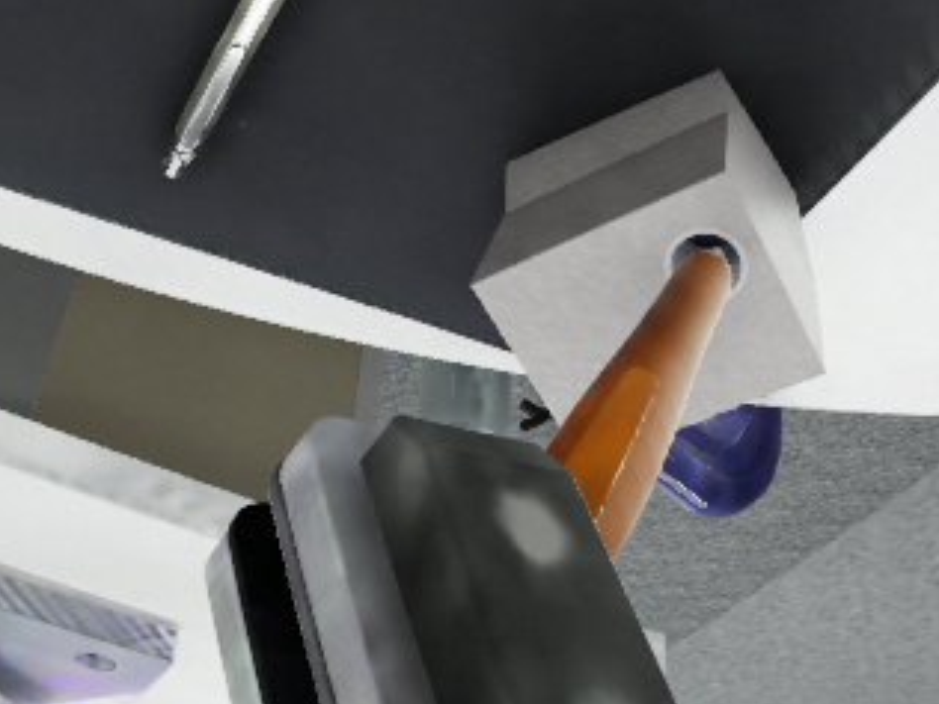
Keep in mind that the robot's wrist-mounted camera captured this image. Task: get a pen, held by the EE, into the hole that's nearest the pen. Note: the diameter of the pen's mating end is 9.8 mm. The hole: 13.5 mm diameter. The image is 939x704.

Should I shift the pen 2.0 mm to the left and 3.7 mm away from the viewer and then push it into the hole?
Not yet. Tilt the pen's back end 7° to the right and 10° away from the viewer, pivoting on its leading end. Then make that move, and guide it straight in.

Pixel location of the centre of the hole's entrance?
(705,266)

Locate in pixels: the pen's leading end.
(717,254)

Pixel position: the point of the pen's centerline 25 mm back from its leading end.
(697,290)

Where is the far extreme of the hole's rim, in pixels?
(703,299)

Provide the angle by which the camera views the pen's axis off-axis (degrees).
16°

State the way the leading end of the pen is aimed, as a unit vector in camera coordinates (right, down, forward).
[0.30, -0.38, 0.88]

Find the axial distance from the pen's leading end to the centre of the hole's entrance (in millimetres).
2.1 mm

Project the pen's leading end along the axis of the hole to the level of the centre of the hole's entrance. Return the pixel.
(717,249)

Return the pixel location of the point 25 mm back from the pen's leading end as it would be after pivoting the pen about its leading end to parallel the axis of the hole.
(713,316)
